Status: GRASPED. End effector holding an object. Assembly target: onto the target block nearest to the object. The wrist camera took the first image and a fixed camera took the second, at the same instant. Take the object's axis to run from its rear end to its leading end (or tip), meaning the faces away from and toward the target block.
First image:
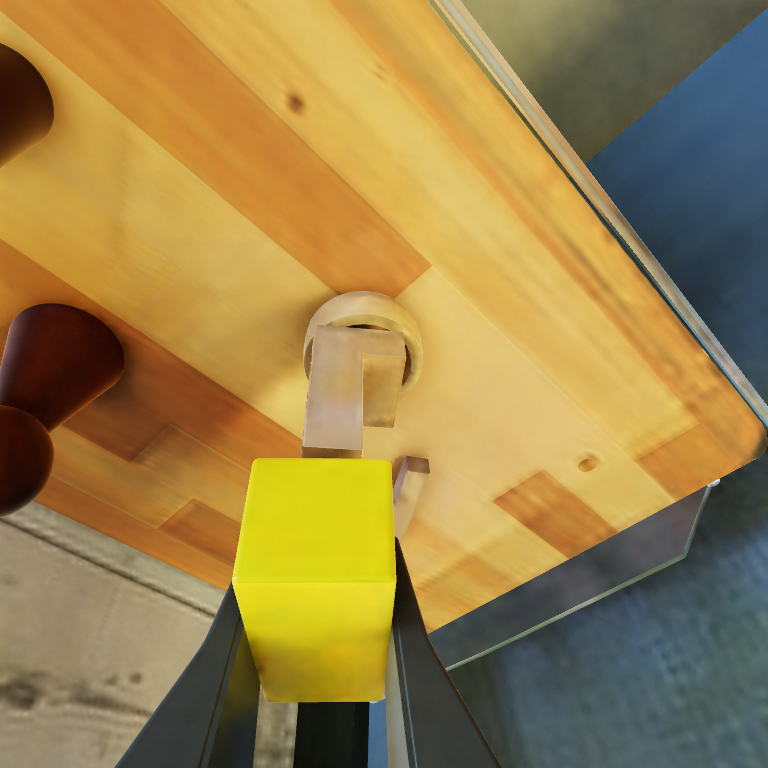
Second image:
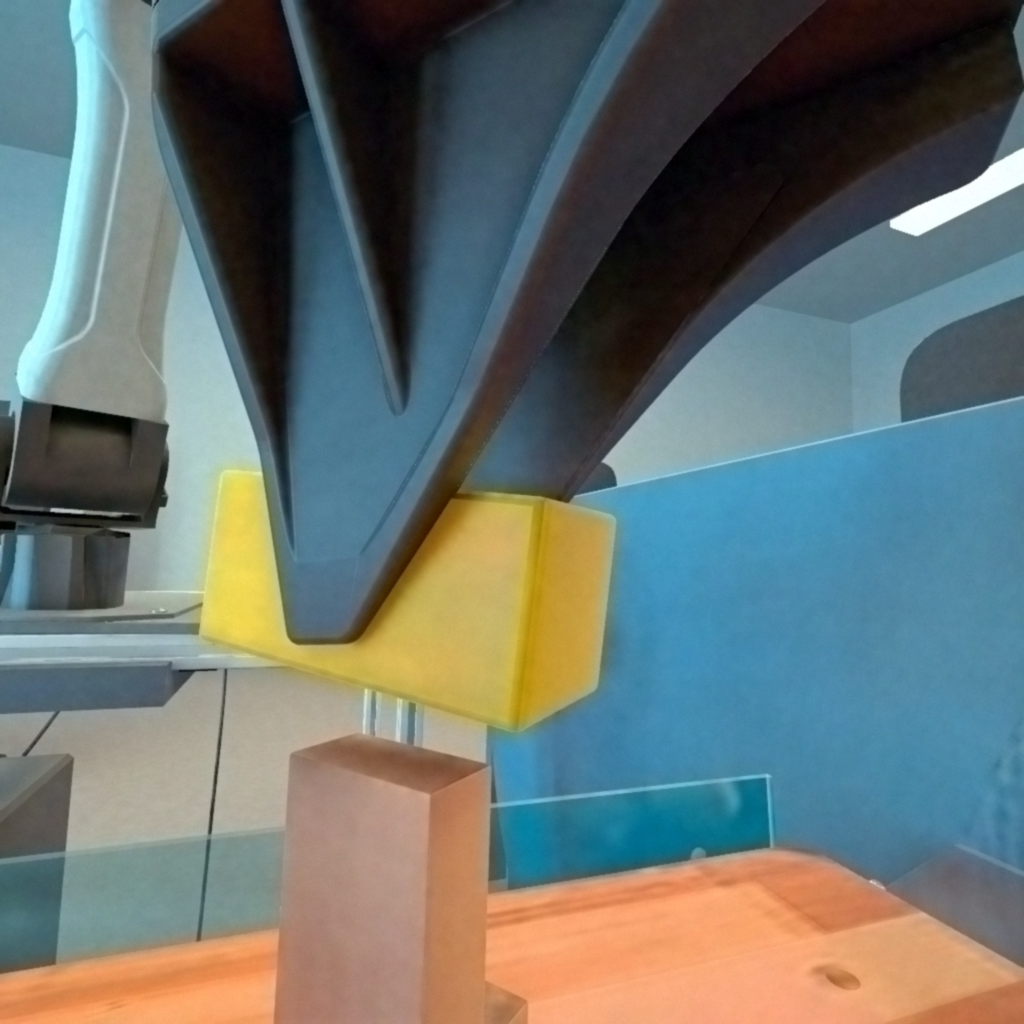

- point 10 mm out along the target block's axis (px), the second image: [394, 693]
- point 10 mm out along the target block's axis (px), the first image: [328, 520]
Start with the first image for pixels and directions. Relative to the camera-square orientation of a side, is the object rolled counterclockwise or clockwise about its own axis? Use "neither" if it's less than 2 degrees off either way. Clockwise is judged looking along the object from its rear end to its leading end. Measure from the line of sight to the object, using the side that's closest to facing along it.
counterclockwise
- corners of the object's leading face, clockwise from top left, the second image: [193, 640], [324, 625], [599, 691], [519, 737]
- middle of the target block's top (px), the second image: [391, 757]
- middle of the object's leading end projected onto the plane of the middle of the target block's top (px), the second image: [390, 757]
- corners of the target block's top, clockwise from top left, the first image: [301, 447], [364, 450], [354, 527], [298, 525]
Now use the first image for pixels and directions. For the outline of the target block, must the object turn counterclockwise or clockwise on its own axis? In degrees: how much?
clockwise, 4 degrees
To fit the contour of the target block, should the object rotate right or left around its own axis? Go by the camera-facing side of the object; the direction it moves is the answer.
right
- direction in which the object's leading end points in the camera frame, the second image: [-0.12, 0.99, -0.03]
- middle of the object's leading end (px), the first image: [326, 534]
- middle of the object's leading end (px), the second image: [394, 665]
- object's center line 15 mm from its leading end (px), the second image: [406, 573]
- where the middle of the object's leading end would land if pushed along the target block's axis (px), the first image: [328, 490]
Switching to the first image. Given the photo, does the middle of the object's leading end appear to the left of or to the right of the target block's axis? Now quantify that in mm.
left, 0.3 mm
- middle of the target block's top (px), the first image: [329, 489]
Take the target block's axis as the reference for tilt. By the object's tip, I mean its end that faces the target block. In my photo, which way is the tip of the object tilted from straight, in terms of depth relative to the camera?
Toward the camera
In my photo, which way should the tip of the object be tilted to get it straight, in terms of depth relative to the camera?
Away from the camera
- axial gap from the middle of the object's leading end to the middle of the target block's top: 14.3 mm
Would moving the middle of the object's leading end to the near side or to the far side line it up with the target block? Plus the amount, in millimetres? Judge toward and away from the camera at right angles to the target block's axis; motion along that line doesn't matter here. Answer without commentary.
near side, 0.1 mm
